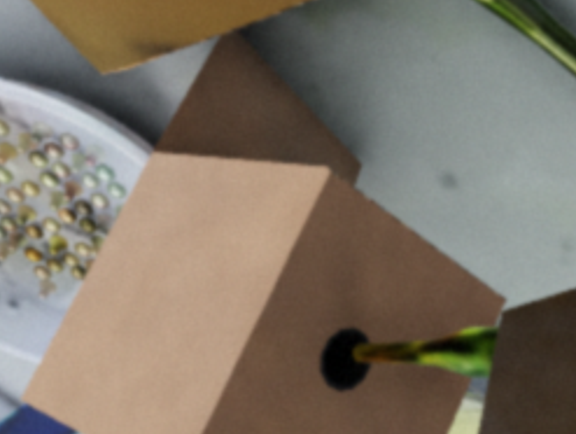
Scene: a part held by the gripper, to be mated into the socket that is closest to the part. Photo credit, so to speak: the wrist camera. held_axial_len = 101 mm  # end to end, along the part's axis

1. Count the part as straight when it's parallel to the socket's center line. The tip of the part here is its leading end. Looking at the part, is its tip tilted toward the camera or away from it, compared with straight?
toward

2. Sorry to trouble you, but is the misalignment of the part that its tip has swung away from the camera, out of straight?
No

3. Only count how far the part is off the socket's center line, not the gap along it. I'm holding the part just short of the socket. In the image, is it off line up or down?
up

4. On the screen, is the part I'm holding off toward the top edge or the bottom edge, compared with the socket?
top

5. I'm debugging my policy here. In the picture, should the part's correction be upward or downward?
Downward

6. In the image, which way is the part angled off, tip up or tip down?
Tip down

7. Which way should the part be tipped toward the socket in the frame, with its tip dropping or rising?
rising

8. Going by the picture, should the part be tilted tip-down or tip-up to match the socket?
tip-up
